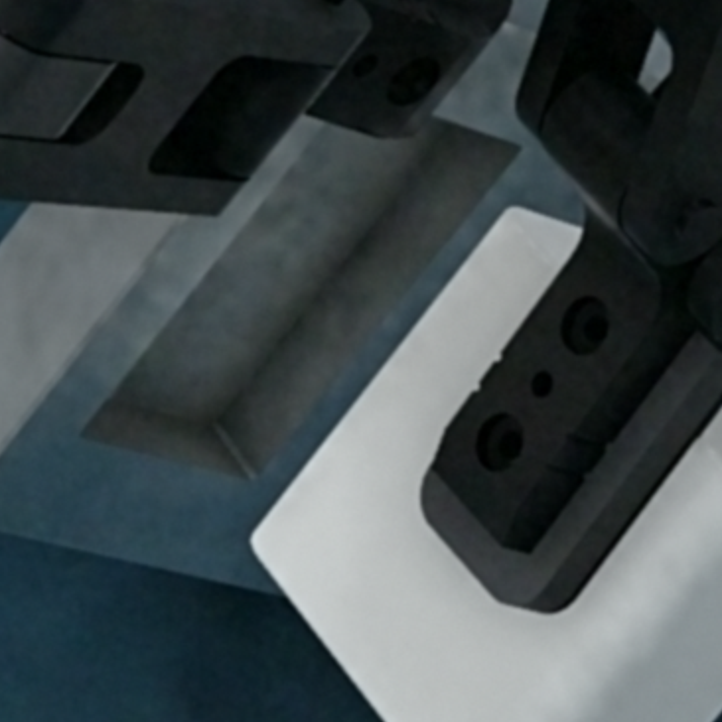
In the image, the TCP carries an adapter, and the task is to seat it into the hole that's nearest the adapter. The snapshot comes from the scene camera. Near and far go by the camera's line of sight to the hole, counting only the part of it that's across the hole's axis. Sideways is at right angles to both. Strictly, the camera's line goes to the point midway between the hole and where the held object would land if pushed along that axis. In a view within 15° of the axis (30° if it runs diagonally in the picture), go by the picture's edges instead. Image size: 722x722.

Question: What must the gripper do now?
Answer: Move the adapter 6 mm to the left and 5 mm toward the viewer. Then guide it straight in.
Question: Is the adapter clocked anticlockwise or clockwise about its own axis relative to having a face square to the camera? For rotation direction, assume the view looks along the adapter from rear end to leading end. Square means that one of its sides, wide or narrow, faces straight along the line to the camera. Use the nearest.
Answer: anticlockwise
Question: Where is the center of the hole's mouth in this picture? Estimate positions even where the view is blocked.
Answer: (301, 290)
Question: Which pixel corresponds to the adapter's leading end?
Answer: (439, 387)
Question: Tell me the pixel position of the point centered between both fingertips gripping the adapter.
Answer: (611, 540)
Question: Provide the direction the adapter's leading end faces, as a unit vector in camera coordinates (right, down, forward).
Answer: [-0.51, -0.62, 0.60]
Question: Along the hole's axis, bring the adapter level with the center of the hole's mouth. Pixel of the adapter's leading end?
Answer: (354, 279)
